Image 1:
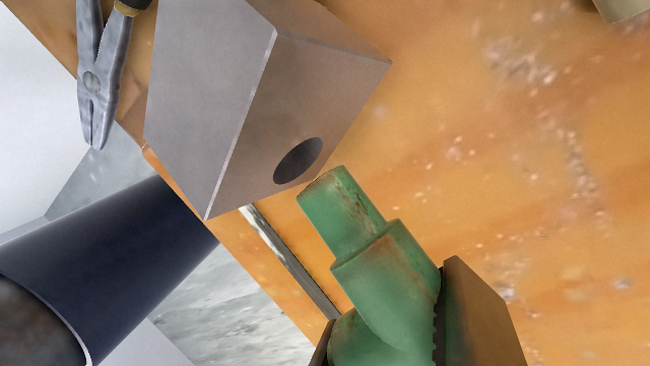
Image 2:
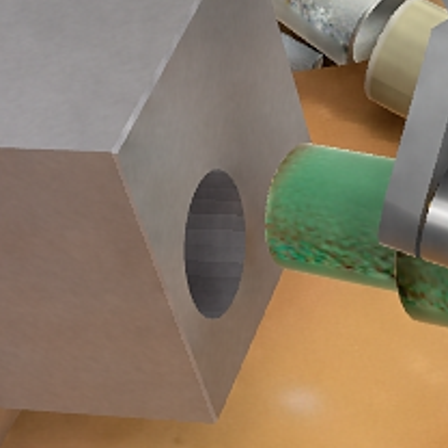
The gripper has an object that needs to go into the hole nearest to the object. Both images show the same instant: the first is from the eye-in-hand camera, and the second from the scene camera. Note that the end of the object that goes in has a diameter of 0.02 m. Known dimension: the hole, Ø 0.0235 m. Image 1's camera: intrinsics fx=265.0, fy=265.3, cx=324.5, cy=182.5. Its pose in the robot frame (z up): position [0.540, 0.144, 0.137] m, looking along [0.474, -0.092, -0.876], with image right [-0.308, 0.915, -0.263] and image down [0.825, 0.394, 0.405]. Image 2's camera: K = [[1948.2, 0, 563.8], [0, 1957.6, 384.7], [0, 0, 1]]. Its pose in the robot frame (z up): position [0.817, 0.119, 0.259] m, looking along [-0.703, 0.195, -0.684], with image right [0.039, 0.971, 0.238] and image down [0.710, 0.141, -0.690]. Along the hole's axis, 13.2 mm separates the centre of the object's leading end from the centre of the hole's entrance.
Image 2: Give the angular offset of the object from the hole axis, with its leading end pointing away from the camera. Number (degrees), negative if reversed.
6
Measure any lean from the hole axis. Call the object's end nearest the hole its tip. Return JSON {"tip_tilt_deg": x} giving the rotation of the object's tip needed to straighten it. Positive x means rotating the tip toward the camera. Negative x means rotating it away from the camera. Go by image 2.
{"tip_tilt_deg": 6}
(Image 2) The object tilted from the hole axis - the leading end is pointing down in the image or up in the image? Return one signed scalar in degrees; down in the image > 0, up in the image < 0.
-7
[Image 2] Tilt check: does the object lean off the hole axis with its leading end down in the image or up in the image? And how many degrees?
Up, 7 degrees
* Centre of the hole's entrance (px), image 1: (298, 161)
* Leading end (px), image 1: (319, 182)
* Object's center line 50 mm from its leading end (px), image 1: (416, 313)
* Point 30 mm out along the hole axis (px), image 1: (354, 222)
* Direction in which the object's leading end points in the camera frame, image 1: [-0.59, -0.79, 0.16]
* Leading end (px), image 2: (295, 206)
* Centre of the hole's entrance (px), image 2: (216, 244)
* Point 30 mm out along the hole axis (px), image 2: (396, 253)
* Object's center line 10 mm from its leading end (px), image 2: (352, 216)
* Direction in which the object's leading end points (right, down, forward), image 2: [-0.93, -0.19, 0.32]
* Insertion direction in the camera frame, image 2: [-0.97, -0.06, 0.23]
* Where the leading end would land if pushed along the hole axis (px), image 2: (216, 202)
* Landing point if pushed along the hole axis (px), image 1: (294, 155)
